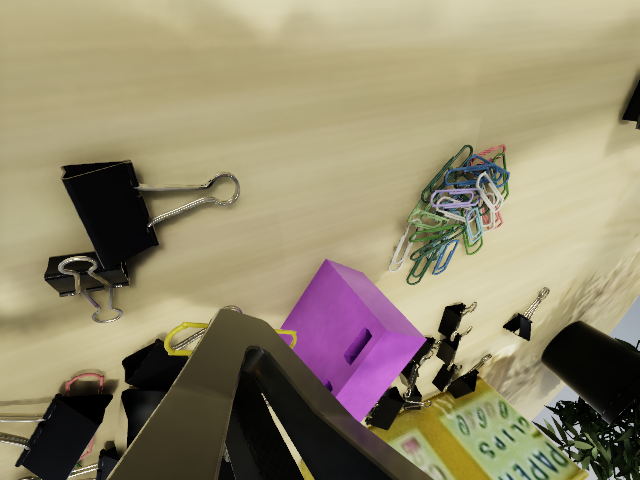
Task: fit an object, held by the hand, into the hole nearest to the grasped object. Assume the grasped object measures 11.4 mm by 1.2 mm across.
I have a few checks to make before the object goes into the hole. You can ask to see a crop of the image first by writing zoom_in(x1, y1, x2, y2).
zoom_in(260, 290, 410, 440)
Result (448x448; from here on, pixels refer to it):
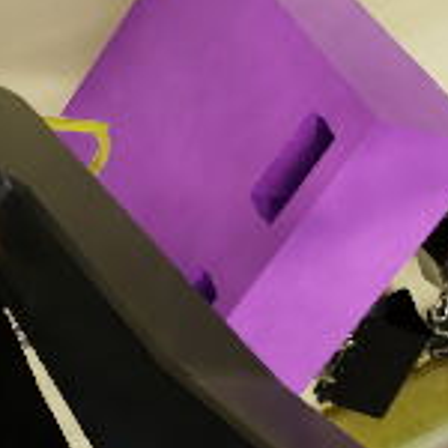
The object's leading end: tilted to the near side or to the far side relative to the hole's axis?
Far side
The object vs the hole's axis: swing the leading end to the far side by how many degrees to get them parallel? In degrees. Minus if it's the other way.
-6
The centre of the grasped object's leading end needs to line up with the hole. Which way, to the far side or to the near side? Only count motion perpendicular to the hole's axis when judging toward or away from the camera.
Near side
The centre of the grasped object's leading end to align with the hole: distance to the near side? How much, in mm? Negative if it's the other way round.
2.3
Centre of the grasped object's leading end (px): (101, 165)
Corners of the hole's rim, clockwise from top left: (313, 105), (337, 135), (268, 229), (247, 196)
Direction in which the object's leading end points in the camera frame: [0.67, 0.27, 0.69]
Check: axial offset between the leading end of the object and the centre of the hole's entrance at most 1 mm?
No
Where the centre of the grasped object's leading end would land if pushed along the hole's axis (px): (275, 188)
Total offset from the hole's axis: 3.6 mm
